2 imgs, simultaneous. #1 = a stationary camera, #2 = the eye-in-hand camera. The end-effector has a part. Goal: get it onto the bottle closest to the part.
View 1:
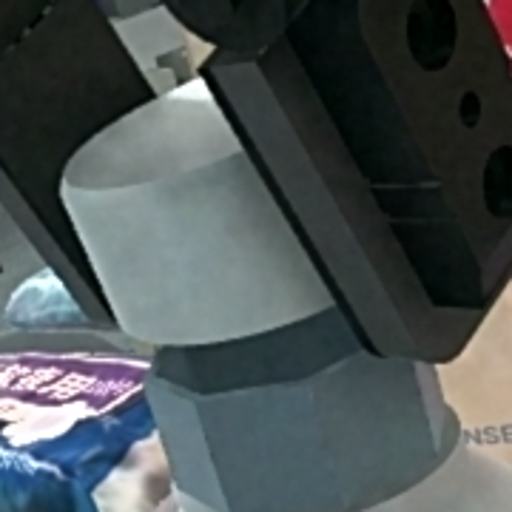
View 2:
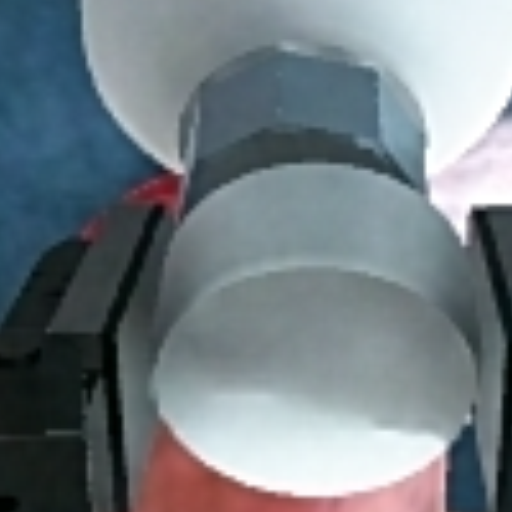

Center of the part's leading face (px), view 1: (270, 257)
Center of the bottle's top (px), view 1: (276, 335)
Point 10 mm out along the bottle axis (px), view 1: (251, 250)
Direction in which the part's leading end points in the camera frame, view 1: [0.41, 0.85, 0.34]
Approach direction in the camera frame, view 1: [0.33, 0.90, 0.29]
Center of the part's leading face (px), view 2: (317, 289)
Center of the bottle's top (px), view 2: (301, 220)
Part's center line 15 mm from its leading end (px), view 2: (316, 376)
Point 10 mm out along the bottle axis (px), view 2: (300, 280)
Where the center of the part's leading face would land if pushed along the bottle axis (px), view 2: (317, 245)
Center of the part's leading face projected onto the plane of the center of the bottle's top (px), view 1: (288, 318)

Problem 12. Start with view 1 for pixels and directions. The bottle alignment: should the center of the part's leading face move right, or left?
Left

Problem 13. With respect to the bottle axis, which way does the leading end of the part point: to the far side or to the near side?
Far side

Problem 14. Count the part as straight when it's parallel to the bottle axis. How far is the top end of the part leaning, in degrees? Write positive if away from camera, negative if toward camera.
-5°

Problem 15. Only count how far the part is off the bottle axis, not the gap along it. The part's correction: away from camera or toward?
Toward the camera.

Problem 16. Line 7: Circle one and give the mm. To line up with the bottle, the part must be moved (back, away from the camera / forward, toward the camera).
Forward, toward the camera, 4.2 mm

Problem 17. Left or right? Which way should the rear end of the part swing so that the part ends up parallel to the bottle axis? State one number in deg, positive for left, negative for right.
-4
